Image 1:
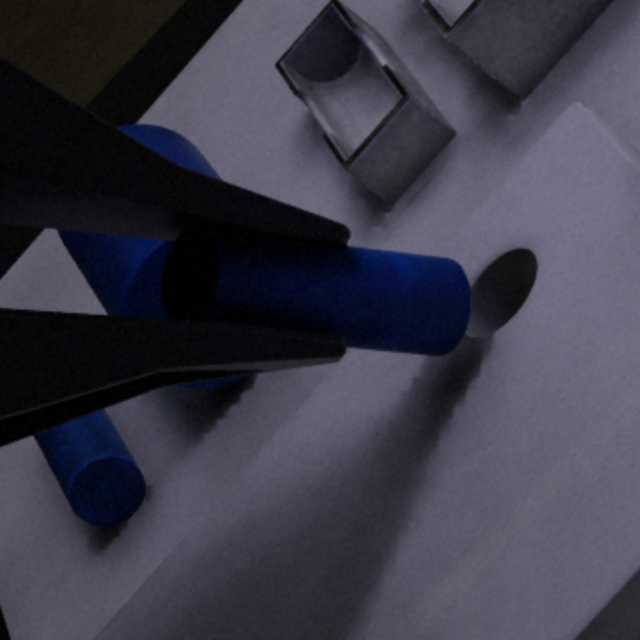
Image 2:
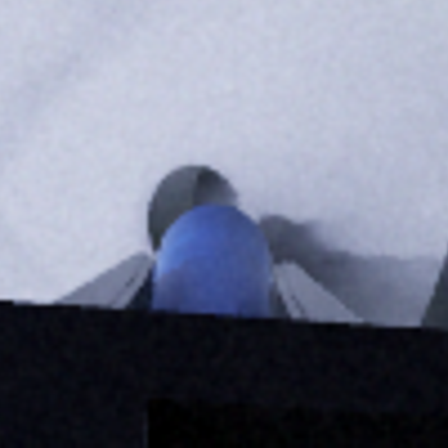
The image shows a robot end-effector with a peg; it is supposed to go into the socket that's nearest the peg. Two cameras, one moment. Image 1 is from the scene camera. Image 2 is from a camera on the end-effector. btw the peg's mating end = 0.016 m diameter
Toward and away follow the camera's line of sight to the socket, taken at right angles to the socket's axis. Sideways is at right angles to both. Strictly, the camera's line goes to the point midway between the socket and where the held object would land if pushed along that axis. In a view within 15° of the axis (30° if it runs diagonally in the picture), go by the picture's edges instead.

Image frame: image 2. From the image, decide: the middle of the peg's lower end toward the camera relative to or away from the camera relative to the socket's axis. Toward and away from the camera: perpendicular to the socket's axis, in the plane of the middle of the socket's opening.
toward

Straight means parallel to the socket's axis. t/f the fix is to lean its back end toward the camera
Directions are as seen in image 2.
false

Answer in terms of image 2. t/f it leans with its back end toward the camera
true
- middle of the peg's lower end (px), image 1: (443, 307)
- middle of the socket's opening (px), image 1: (498, 292)
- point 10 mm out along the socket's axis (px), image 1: (455, 259)
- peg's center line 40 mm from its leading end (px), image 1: (235, 284)
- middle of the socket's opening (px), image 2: (196, 226)
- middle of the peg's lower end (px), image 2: (214, 263)
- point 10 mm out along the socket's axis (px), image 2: (161, 243)
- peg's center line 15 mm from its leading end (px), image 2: (210, 303)
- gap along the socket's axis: 0.72 cm
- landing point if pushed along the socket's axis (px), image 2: (237, 249)
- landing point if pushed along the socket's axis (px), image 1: (474, 330)

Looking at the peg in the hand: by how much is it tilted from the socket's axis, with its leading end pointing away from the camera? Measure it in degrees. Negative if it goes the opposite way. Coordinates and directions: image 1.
12

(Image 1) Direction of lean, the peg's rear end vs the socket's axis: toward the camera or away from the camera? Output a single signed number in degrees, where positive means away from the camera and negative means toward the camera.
-12

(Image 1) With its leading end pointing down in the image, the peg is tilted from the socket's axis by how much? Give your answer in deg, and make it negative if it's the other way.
-24
